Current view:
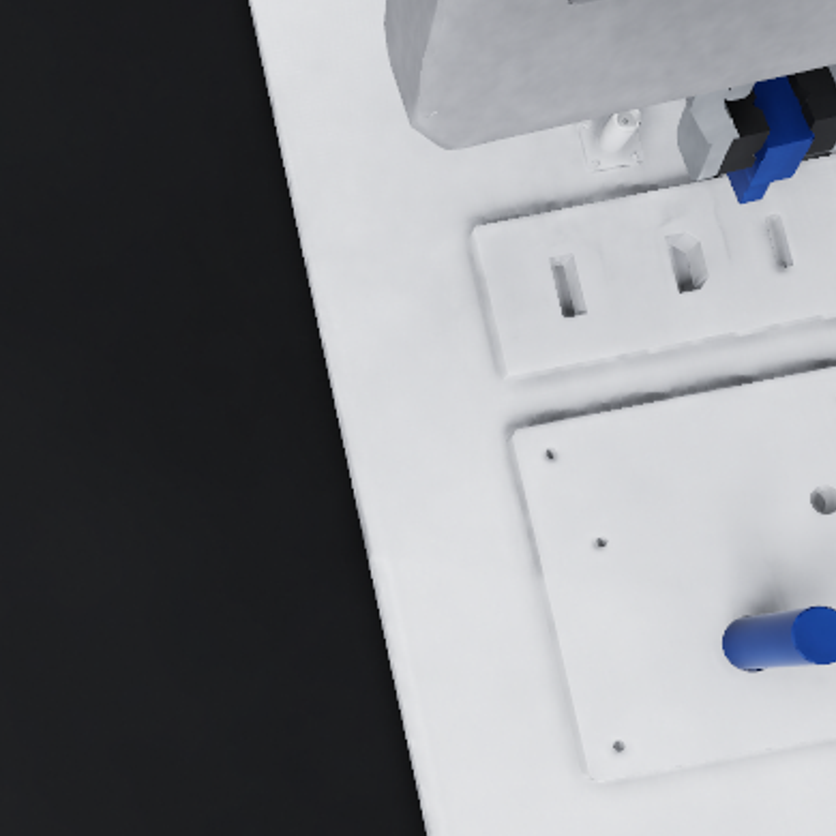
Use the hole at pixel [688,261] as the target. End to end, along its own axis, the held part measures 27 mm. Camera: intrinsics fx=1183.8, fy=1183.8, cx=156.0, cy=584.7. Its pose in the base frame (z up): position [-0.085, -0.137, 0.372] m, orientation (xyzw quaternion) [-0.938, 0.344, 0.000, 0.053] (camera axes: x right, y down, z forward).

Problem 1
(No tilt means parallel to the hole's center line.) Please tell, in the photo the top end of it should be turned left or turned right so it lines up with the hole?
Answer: right
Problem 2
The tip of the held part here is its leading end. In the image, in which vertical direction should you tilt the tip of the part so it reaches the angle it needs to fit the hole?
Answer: Up
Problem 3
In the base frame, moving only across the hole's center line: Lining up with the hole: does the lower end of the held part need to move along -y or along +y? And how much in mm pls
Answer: -y, 7.2 mm
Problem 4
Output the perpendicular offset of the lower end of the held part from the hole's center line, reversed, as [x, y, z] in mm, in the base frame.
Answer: [-8.2, -7.2, 0.0]
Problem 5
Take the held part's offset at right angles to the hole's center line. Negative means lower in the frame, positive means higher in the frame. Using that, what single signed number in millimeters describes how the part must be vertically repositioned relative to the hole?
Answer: -10.8 mm
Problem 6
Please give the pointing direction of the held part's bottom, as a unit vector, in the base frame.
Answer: [-0.06, -0.24, -0.97]
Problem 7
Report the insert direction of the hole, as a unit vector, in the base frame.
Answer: [0.00, 0.00, -1.00]
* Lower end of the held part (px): (744, 177)
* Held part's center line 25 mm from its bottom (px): (775, 115)
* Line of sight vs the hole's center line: 29°
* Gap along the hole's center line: 34.9 mm
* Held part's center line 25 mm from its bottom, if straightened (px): (788, 134)
